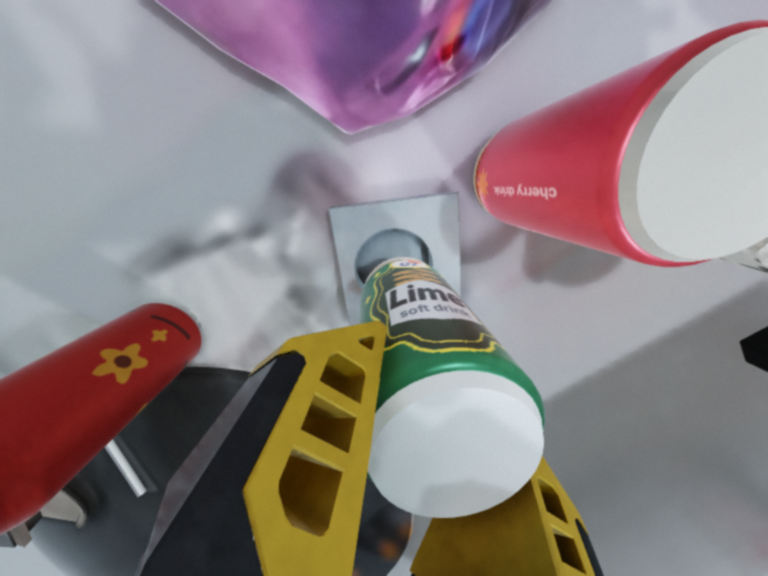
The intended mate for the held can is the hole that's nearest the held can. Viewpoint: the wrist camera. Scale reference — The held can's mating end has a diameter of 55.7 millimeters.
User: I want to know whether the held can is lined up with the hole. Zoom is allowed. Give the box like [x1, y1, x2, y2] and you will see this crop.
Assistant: [230, 130, 570, 470]
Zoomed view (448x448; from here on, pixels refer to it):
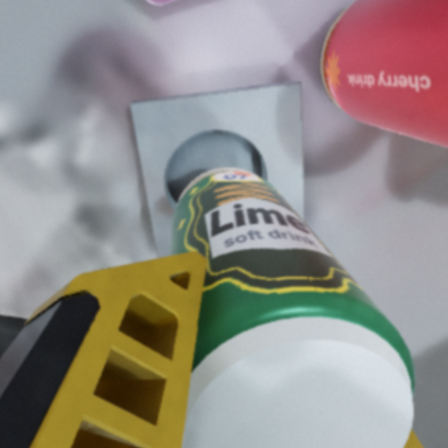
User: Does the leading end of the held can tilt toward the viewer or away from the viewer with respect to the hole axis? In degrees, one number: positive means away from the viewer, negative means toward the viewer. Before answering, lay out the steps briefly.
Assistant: If it were straight, the held can would be seen about 23° from end-on
It's seen about 22° from end-on
Its rear end leans 23 - 22 = 1° toward the viewer, so its leading end points away from the viewer
=> 1
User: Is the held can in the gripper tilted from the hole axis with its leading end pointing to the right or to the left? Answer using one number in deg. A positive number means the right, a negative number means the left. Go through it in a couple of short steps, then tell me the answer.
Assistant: Leading end at (226, 217)
50 mm back along its center line: (242, 264)
If it were straight, that would be at (240, 265)
The difference has a component of 2.6 px to the right
At about 2.6 px/mm, that's 2.6 / 2.6 = 1.0 mm
Its rear end leans asin(1.0 / 50) = 1° that way, so its leading end points to the left
=> -1
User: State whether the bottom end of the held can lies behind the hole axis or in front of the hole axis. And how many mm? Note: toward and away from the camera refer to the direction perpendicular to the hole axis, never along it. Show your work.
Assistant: Leading end at (226, 217), hole at (215, 182)
Gap along the axis ≈ 19.1 mm
Pushed straight in, it lands at (223, 204)
Its miss has a component of 23.7 px away from the viewer
Scale that way ≈ 1.7 px/mm
Offset = 23.7 / 1.7 = 13.9 mm
=> Behind, 13.9 mm
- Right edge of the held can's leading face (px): (276, 203)
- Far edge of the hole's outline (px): (228, 227)
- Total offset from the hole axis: 13.9 mm
